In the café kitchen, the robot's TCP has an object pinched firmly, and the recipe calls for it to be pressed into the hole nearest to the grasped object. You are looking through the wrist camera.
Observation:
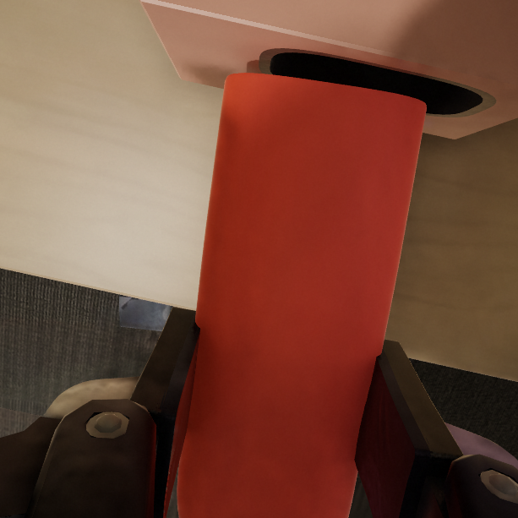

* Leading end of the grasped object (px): (323, 96)
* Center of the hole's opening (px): (371, 86)
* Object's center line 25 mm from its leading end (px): (304, 217)
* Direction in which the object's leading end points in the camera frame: [0.14, -0.99, -0.09]
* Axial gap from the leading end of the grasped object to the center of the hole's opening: 4.7 mm
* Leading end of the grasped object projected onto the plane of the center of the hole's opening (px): (328, 73)
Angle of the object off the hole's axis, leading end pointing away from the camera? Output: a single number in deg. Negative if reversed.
-1
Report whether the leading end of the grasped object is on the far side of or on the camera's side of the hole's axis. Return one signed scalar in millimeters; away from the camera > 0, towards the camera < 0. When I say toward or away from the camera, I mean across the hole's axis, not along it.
-3.6
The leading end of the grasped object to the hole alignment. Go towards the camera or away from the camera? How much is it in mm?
3.6 mm away
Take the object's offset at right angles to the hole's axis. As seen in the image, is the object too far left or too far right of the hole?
Too far left
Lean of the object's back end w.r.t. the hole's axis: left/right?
Right
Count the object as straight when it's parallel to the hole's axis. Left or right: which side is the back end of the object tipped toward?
Right
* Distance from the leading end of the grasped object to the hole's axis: 9.8 mm
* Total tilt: 4°
